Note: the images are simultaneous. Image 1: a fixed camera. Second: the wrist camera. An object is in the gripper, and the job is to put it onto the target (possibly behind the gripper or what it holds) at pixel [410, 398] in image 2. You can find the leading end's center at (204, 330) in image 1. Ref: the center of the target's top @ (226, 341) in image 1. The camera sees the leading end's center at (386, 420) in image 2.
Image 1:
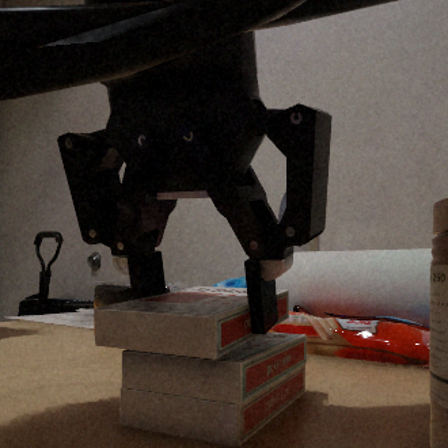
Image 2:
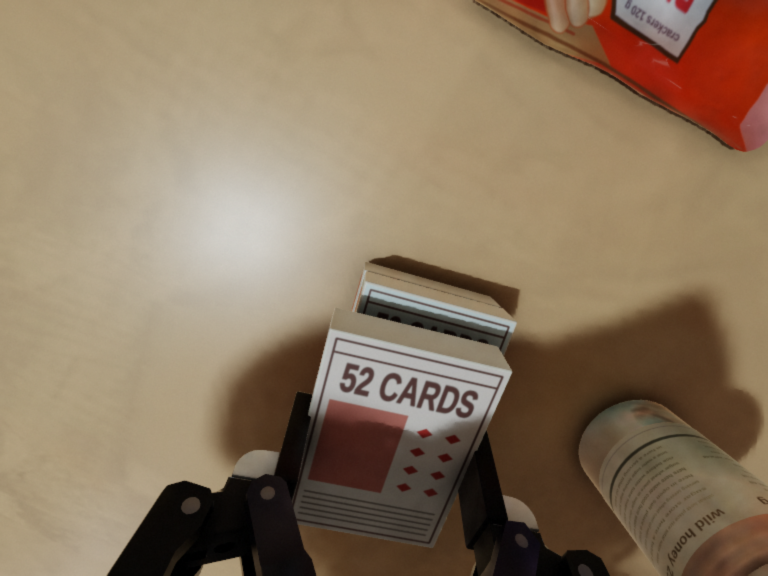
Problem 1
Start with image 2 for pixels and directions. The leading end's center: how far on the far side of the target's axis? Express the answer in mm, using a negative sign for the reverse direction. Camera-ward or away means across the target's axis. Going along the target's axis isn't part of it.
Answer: +5.2
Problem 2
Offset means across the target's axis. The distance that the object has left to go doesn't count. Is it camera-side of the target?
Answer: No.
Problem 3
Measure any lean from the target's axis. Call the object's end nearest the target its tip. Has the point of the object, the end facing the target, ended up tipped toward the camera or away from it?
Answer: Toward the camera
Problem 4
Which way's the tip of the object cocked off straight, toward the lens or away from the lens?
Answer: Toward
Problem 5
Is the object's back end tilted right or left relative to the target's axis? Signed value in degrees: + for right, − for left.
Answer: -1
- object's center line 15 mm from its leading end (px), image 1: (204, 303)
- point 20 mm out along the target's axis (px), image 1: (226, 305)
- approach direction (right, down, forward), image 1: [-0.01, 1.00, -0.02]
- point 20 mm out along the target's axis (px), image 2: (415, 426)
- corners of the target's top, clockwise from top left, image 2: (364, 279), (519, 321), (448, 498), (310, 468)
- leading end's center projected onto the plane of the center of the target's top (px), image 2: (386, 411)
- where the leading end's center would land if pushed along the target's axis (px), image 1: (204, 342)
